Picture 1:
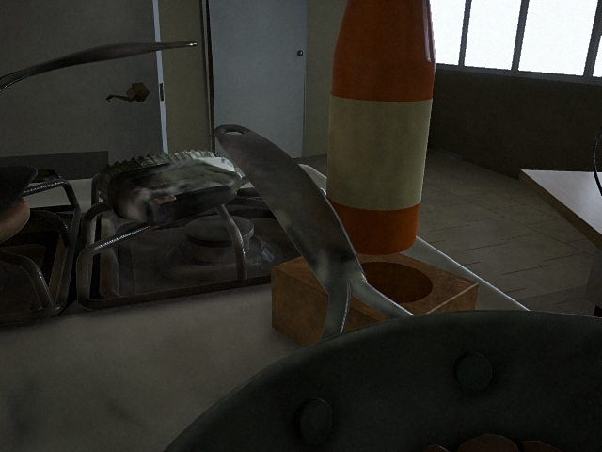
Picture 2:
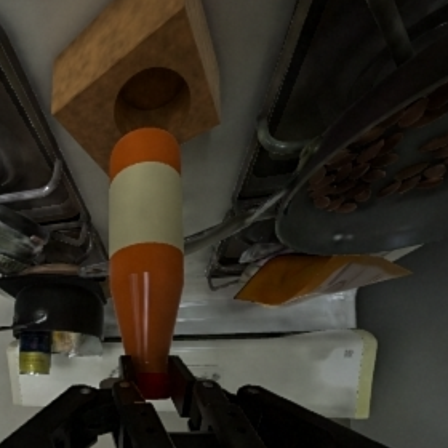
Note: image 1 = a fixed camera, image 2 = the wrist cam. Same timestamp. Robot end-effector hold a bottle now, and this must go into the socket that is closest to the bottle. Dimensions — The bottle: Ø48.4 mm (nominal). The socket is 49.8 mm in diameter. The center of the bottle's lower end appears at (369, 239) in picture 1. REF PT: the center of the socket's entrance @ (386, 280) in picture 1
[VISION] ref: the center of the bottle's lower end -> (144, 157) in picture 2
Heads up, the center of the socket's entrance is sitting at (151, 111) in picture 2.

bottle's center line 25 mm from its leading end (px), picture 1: (372, 194)
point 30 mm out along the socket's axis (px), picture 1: (389, 229)
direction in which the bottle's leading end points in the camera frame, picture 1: [-0.02, 0.93, 0.36]
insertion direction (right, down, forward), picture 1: [-0.01, 0.93, 0.36]
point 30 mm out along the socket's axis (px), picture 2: (151, 153)
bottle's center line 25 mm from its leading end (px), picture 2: (144, 191)
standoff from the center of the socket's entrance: 23.7 mm
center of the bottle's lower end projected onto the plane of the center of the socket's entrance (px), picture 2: (144, 125)
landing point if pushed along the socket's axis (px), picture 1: (367, 279)

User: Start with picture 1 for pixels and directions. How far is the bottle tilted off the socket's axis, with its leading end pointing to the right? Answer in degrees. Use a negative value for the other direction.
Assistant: -0.9

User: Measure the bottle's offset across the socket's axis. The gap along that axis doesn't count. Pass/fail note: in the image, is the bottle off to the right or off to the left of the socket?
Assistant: Off to the left

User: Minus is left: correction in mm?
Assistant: 10.4 mm

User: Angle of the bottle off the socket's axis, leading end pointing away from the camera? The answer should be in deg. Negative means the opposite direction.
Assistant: +0.4

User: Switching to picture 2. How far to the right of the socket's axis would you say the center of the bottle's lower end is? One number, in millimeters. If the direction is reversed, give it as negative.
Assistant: -4.6

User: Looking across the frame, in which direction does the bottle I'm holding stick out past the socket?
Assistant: To the left.
